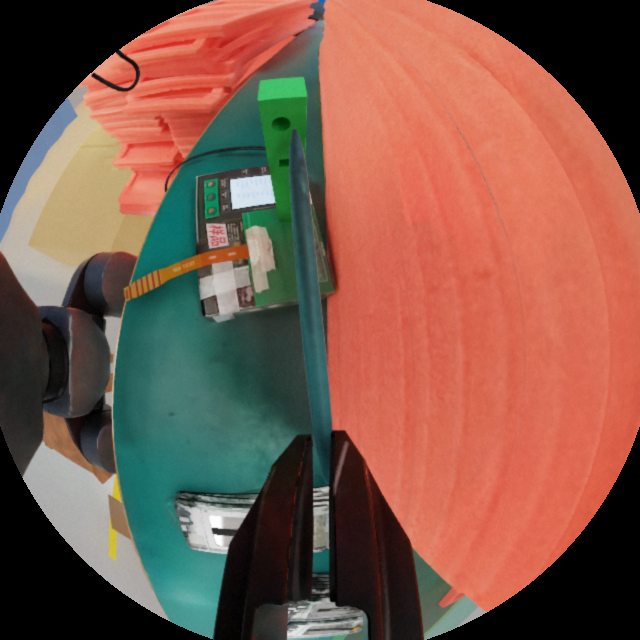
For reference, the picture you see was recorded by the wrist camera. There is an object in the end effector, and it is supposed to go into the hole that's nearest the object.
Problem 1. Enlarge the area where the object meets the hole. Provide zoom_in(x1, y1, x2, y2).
zoom_in(250, 80, 350, 180)
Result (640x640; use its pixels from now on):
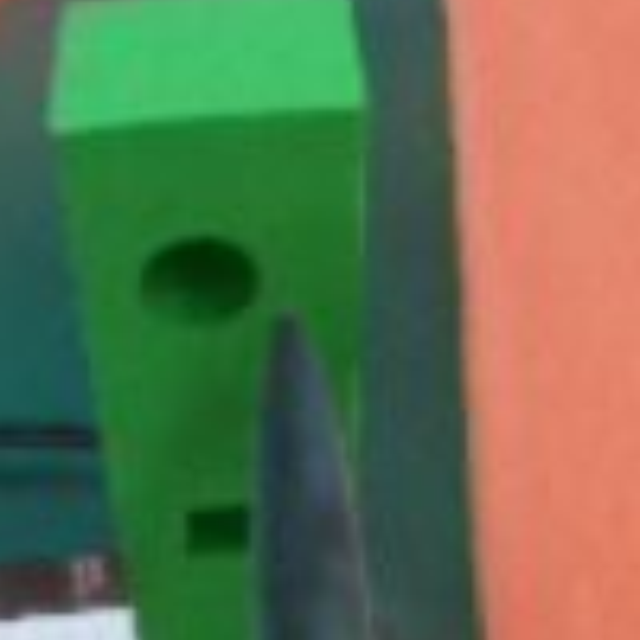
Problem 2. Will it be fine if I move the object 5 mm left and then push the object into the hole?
Not yet. Swing the object's tail end 3 degrees to the near side, pivoting on its leading end. Then make that move, and push it straight in.
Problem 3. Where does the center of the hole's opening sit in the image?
(199, 283)
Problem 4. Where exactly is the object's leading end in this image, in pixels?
(285, 319)
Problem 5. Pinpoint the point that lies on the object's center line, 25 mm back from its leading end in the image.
(307, 592)
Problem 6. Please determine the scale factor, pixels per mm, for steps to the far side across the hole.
10.7
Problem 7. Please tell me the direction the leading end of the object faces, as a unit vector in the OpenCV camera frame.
[-0.10, -0.99, 0.03]
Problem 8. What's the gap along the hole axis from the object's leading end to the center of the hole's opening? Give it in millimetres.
6 mm
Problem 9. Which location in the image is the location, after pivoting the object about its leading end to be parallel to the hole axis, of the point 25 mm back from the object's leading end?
(309, 576)
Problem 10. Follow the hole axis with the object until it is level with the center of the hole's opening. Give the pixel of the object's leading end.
(280, 267)
